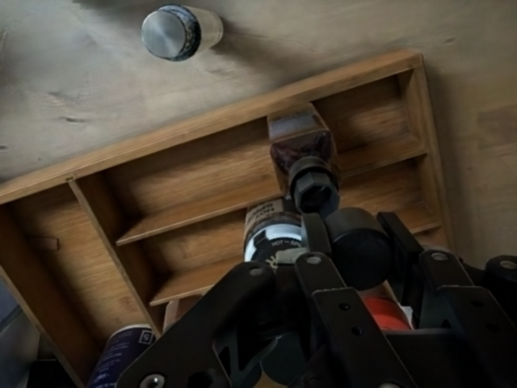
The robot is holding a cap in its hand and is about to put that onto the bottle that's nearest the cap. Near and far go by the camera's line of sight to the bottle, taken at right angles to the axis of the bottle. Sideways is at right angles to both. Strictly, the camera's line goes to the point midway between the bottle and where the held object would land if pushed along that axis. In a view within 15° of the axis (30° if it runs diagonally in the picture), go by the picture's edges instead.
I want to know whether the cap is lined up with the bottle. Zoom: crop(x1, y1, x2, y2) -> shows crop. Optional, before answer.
crop(270, 160, 420, 310)
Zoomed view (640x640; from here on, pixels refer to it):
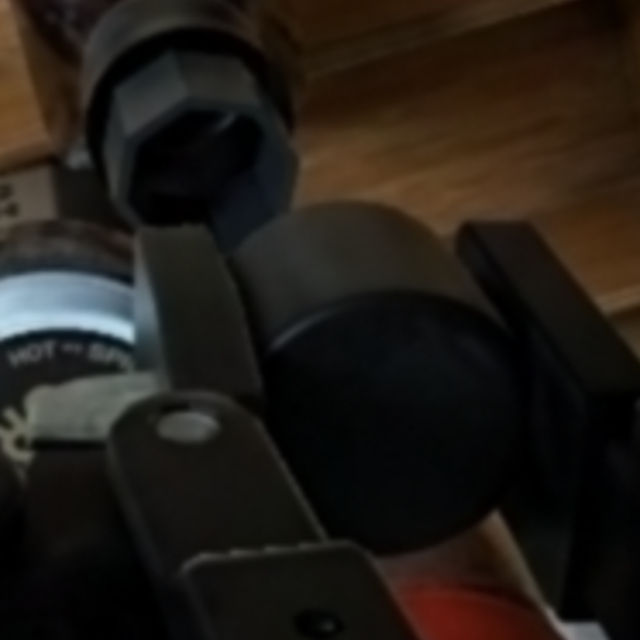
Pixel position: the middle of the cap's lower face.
(336, 321)
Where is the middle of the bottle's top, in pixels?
(207, 182)
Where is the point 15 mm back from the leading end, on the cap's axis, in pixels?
(371, 400)
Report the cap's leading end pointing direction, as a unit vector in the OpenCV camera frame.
[-0.01, -0.38, 0.93]
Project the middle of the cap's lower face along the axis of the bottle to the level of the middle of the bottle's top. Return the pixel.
(278, 183)
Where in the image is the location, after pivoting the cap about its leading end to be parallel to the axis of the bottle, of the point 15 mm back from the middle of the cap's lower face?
(370, 402)
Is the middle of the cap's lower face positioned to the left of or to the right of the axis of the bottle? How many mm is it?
8 mm right
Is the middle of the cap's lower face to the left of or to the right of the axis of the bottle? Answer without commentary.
Right
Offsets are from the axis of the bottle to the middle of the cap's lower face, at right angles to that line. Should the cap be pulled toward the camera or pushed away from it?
pulled
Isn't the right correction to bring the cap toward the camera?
Yes
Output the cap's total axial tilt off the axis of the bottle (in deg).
0.8
